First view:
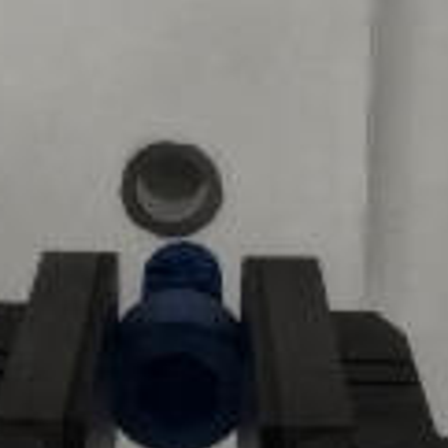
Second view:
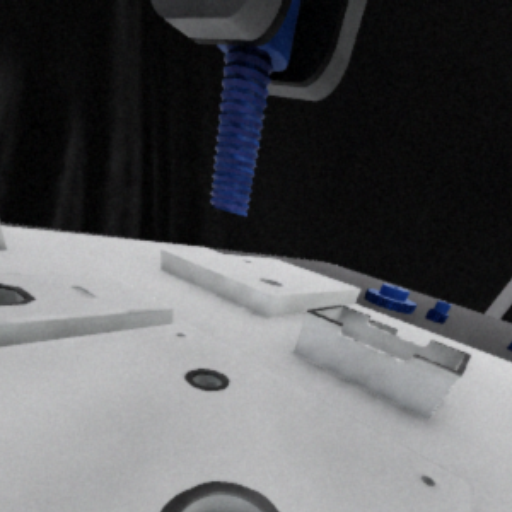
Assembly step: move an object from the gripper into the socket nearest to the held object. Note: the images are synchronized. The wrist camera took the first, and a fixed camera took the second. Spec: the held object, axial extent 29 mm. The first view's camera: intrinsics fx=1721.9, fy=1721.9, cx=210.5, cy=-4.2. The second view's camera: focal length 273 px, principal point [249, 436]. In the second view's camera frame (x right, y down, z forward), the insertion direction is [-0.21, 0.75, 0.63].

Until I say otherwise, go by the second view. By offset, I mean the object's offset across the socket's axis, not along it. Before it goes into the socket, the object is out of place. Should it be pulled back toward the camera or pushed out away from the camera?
Pulled back

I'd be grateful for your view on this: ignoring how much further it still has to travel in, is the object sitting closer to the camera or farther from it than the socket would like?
farther
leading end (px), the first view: [182, 276]
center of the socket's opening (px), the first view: [171, 190]
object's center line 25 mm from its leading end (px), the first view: [177, 374]
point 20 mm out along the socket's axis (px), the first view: [167, 239]
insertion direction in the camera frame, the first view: [0.00, -0.17, 0.99]
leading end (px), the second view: [228, 211]
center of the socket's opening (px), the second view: [207, 379]
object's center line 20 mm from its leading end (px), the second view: [249, 57]
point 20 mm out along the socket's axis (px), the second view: [216, 307]
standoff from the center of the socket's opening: 38.6 mm
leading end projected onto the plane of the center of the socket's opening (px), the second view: [208, 374]
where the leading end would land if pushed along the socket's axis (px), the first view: [188, 175]
